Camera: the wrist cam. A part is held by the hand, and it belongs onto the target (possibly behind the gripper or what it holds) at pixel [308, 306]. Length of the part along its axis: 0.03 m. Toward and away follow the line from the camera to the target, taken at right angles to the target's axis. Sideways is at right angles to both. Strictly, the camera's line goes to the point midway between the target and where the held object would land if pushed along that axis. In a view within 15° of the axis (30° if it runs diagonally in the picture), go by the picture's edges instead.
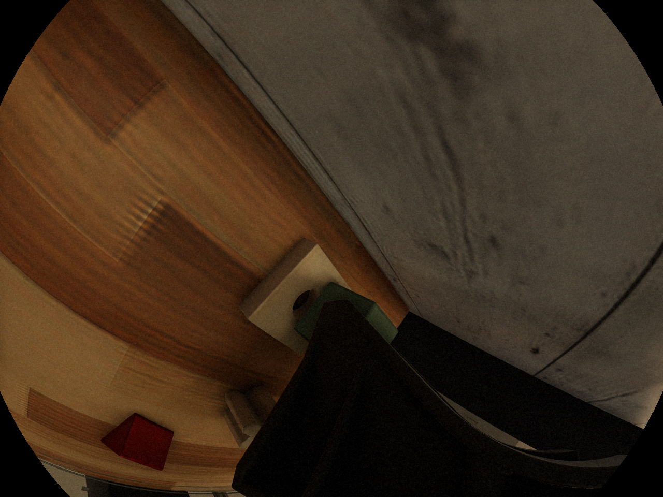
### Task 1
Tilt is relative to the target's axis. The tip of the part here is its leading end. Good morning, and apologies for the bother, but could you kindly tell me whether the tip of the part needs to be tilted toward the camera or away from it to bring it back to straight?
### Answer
Toward
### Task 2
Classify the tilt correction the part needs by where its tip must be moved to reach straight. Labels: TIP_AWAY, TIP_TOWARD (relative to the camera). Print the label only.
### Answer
TIP_TOWARD
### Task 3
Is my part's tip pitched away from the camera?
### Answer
Yes.
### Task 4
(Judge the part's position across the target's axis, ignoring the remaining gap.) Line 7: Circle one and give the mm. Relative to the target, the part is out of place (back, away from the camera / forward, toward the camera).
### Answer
Back, away from the camera, 13.5 mm
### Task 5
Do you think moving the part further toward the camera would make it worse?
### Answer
No
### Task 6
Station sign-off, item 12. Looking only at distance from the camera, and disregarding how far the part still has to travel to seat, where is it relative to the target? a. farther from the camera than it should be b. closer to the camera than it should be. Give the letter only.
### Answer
a
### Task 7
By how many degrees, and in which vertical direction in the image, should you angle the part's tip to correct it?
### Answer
3° up
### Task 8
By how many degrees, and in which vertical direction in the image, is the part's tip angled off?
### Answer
3° down
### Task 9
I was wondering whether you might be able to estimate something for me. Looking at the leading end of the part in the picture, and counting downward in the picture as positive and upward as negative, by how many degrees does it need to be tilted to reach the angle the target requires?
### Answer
-3°
